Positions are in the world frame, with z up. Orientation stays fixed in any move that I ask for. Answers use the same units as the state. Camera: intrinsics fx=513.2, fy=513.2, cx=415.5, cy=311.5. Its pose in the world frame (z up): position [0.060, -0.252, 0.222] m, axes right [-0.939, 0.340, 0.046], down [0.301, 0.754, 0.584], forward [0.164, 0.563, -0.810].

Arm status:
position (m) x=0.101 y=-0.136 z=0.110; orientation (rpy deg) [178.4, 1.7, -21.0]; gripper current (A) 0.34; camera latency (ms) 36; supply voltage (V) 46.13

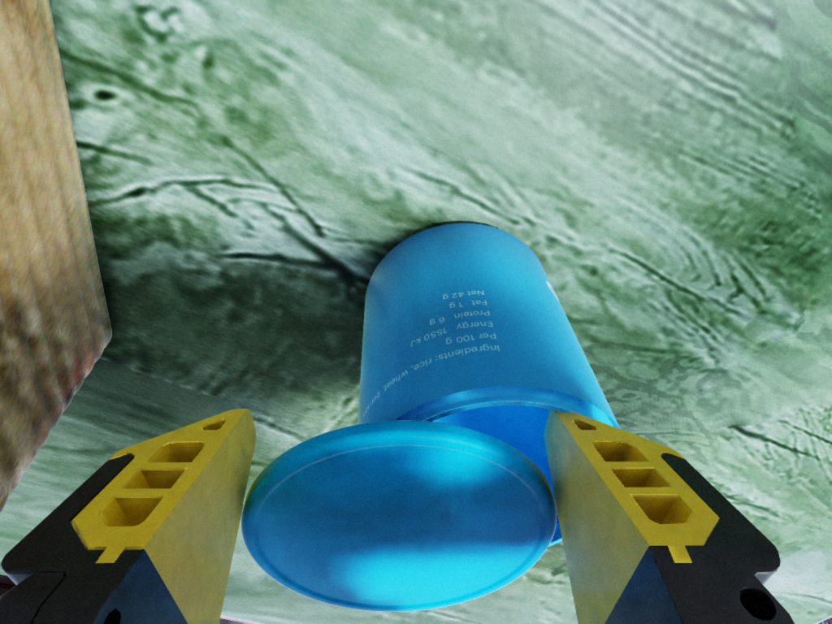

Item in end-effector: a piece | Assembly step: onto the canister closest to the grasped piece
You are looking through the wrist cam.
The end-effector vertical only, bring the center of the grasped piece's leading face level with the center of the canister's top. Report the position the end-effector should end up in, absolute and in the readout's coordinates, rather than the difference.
x=0.101 y=-0.136 z=0.100
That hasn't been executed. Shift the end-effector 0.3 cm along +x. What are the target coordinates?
x=0.104 y=-0.136 z=0.110
